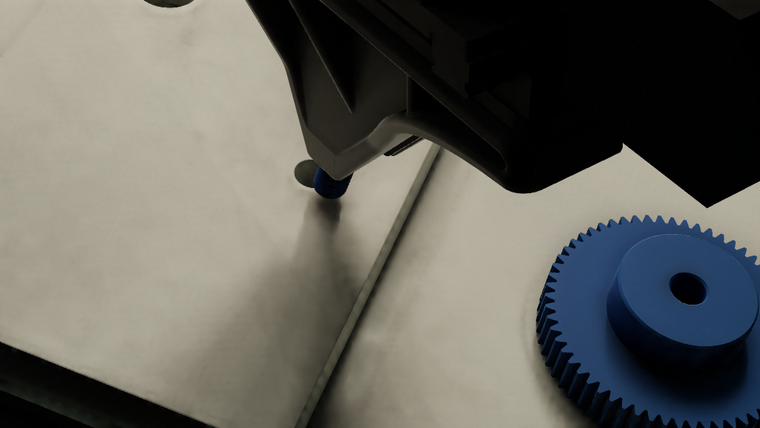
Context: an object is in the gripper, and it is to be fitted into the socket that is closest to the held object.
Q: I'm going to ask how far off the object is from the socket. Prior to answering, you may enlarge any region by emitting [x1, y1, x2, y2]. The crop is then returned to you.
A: [260, 130, 380, 250]
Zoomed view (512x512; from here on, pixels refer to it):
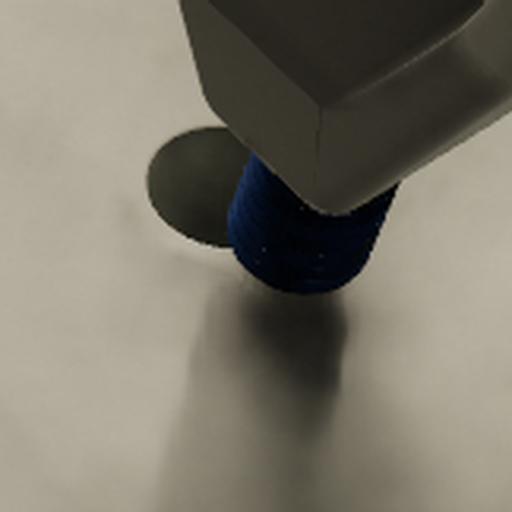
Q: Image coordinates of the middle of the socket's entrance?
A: (227, 186)
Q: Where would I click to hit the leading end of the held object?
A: (297, 236)
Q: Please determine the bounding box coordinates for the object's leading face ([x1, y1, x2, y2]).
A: [226, 174, 369, 298]
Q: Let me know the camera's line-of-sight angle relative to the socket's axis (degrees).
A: 42.4°
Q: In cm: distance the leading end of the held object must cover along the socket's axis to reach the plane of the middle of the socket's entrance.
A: 0.32 cm
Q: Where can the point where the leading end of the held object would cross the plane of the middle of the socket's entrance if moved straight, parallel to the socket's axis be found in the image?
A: (291, 273)
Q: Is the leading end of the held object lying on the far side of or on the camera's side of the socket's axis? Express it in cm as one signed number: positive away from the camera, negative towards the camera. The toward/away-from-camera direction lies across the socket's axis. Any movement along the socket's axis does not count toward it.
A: -0.56
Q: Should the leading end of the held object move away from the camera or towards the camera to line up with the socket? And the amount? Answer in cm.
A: away, 0.56 cm
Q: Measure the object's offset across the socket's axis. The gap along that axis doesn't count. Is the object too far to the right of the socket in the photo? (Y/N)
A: Y
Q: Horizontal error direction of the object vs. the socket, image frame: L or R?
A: R
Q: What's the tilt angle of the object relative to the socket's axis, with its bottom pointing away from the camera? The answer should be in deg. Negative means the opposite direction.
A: +6.7
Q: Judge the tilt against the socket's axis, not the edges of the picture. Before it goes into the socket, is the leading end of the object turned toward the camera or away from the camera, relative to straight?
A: away
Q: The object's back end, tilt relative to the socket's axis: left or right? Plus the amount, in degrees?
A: right, 6.7°
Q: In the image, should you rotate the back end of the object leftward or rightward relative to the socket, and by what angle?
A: Leftward, 6.7°
